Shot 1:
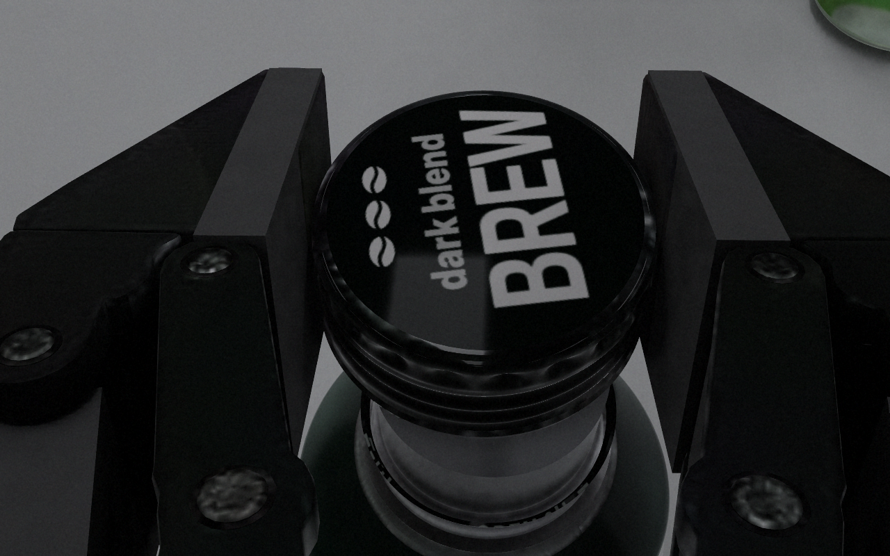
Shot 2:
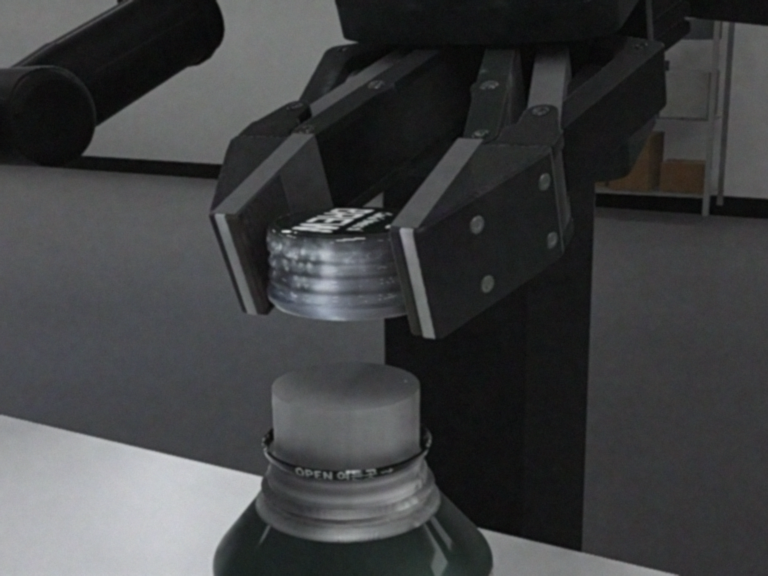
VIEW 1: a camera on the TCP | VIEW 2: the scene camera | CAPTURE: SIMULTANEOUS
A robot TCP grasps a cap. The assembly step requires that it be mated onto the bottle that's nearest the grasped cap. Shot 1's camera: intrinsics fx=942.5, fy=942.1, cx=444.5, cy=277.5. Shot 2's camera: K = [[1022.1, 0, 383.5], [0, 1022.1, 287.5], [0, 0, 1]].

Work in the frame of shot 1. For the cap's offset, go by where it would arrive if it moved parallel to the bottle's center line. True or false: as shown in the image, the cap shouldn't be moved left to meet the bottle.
True
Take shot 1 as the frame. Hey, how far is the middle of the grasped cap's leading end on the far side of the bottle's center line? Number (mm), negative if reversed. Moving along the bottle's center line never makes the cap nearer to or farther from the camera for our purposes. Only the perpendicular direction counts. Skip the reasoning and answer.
-1.6
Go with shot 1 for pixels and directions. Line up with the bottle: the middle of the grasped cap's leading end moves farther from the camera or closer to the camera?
farther
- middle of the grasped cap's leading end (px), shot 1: (480, 298)
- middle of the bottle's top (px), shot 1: (490, 363)
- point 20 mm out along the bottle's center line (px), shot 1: (495, 287)
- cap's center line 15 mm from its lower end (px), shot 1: (483, 225)
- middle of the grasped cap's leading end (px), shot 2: (354, 298)
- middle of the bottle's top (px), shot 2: (345, 384)
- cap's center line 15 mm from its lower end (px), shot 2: (352, 232)
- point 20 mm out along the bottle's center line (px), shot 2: (343, 299)
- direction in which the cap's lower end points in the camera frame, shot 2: [0.02, 0.97, 0.25]
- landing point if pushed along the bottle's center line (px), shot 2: (355, 383)
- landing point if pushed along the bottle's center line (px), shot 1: (478, 372)
